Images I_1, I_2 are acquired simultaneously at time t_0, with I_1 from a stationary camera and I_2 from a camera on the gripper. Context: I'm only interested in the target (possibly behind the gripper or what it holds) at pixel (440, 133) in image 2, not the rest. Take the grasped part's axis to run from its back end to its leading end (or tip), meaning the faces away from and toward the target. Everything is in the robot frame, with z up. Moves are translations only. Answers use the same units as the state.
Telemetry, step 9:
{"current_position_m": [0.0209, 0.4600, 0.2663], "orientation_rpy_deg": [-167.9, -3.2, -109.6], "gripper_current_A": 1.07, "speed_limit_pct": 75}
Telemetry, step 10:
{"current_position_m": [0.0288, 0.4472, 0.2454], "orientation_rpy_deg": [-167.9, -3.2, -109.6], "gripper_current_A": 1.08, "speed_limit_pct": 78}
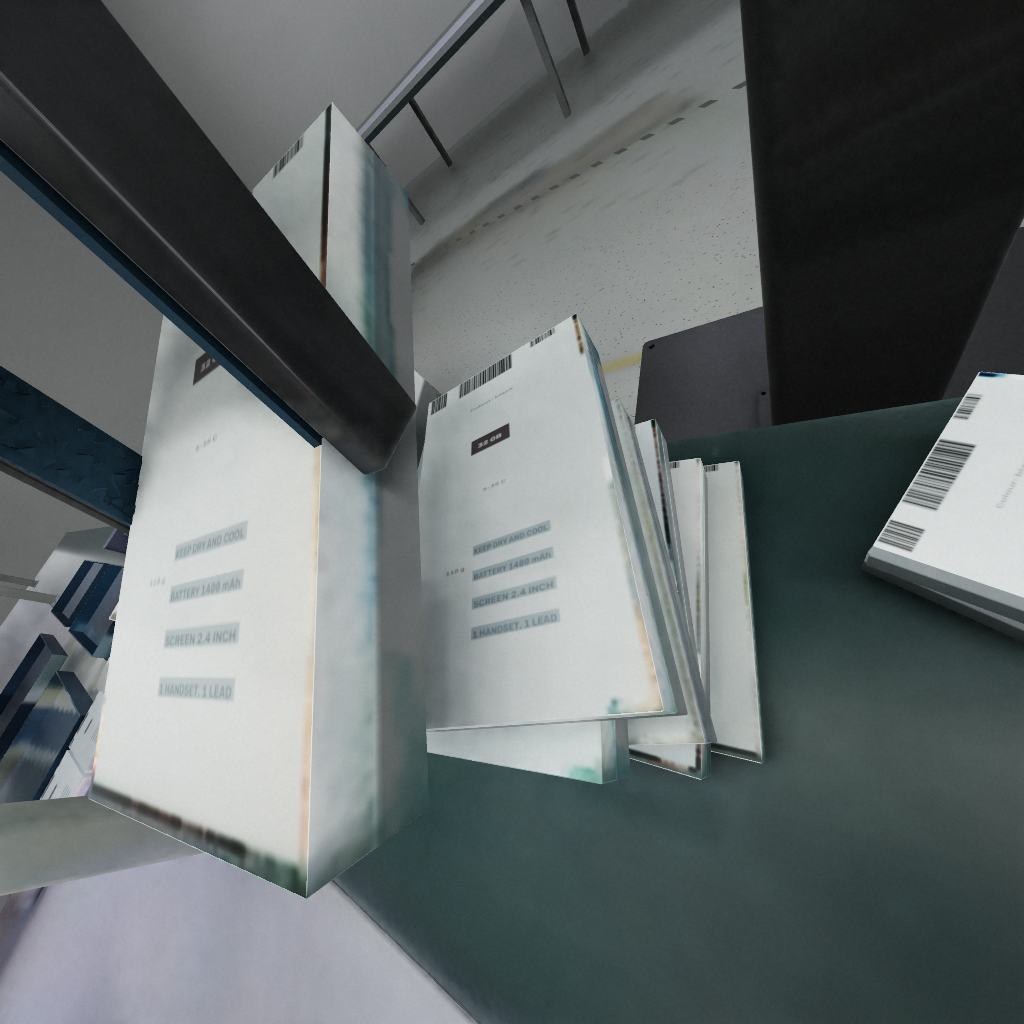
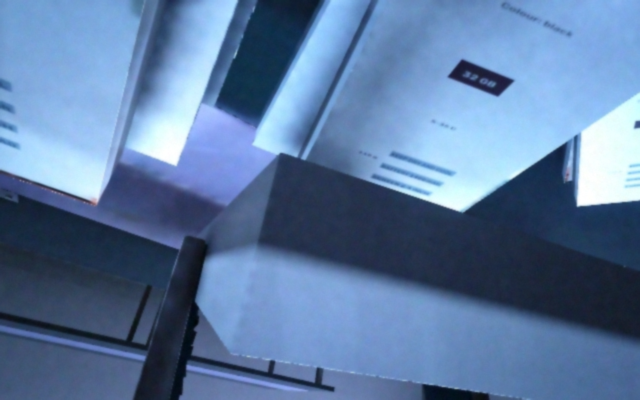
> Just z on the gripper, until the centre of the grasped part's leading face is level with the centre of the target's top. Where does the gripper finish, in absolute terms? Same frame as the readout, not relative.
[0.0288, 0.4472, 0.1913]
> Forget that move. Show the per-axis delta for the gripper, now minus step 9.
[0.0079, -0.0128, -0.0209]
